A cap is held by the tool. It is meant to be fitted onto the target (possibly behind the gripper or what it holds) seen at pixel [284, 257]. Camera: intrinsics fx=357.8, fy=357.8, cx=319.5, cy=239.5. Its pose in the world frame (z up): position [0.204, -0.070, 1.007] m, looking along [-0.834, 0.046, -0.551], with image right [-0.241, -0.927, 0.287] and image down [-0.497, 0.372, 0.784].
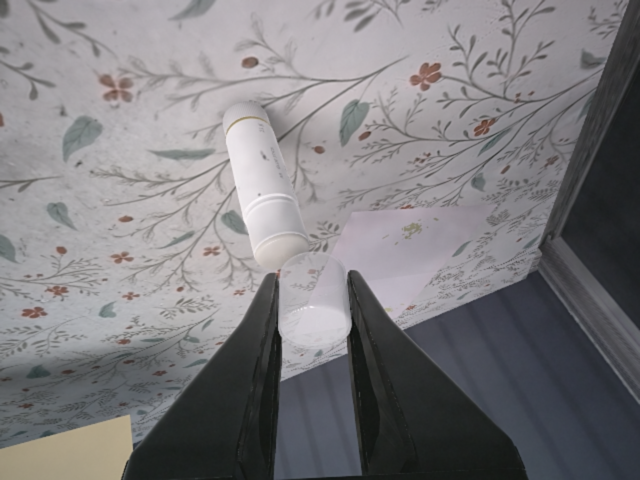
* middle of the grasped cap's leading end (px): x=312, y=275
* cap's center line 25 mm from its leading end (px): x=315, y=329
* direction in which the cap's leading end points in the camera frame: [-0.04, -0.65, 0.76]
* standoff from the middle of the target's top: 11.1 mm
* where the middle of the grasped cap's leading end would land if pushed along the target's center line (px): x=305, y=252
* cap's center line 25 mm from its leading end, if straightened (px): x=332, y=334
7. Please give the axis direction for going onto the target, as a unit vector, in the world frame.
[0.00, 0.00, -1.00]
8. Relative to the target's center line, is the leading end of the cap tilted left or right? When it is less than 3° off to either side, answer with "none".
right
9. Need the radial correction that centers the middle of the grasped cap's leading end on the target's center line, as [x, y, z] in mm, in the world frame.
[2.4, 8.5, 0.0]
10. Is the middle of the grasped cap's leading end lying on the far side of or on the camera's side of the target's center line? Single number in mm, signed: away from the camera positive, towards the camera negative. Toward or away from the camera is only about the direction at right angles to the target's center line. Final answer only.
1.1
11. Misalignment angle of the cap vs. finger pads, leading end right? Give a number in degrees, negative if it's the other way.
0
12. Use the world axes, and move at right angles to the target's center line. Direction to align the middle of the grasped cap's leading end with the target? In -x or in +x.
+x
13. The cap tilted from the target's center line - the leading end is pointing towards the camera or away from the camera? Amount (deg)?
away, 16°
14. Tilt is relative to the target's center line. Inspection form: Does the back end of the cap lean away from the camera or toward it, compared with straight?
The back end leans 16° toward the camera.
